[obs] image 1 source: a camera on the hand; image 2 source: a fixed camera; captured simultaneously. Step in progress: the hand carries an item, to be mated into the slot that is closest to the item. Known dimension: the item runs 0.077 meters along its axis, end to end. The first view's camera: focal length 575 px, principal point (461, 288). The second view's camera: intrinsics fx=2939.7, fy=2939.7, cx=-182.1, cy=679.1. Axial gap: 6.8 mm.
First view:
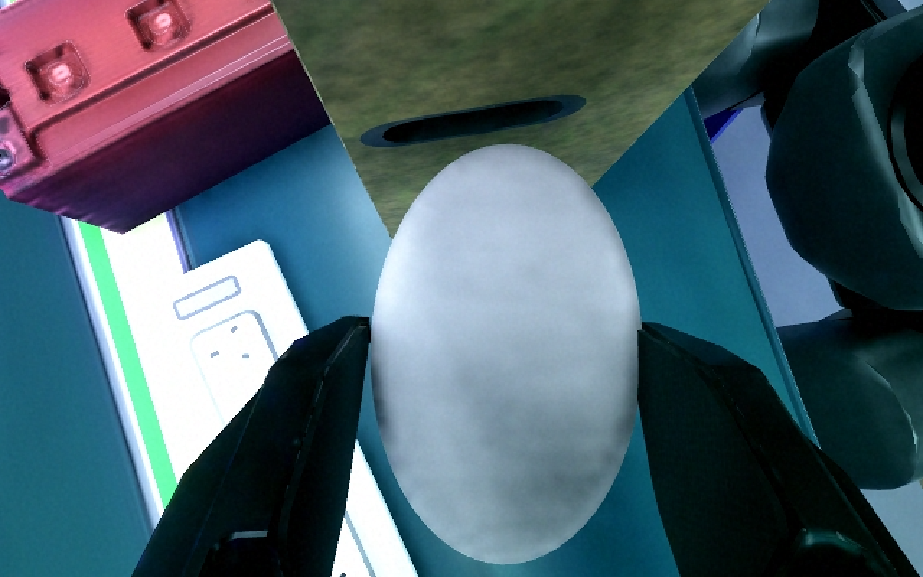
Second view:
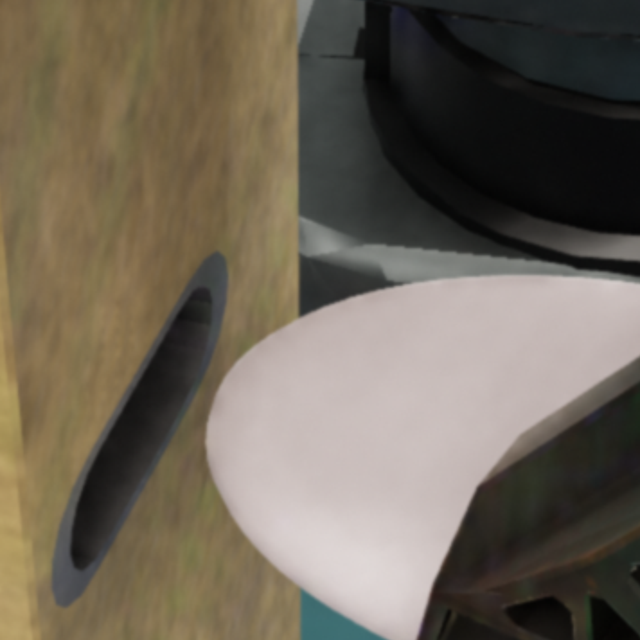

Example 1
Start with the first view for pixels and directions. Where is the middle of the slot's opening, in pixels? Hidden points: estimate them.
(473, 122)

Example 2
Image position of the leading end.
(510, 144)

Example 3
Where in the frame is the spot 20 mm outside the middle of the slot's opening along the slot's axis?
(490, 218)

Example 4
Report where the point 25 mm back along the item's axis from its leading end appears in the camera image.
(507, 269)

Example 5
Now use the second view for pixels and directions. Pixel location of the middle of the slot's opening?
(144, 424)

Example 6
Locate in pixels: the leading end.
(233, 374)

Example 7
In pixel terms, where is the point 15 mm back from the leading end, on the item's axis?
(373, 414)

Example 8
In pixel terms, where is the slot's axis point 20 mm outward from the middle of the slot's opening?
(348, 466)

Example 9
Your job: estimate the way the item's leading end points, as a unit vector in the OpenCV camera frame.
[-0.78, -0.30, 0.55]

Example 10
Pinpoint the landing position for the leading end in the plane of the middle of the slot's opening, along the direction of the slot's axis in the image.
(165, 360)

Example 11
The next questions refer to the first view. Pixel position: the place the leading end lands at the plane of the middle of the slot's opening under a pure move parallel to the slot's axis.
(504, 111)

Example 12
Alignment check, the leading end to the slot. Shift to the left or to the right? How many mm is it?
6 mm left

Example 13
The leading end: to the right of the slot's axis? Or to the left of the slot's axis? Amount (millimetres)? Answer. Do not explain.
6 mm right

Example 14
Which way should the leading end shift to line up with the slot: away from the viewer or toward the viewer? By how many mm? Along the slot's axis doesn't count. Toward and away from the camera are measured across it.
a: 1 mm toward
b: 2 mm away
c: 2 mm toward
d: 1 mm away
b

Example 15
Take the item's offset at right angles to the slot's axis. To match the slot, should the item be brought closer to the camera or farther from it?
Farther

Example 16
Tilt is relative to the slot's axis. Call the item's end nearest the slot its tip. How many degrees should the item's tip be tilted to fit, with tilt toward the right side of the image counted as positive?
-11°

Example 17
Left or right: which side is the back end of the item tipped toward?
Left

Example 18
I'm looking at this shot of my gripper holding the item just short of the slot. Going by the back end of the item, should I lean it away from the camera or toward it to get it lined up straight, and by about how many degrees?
Away from the camera, 7°
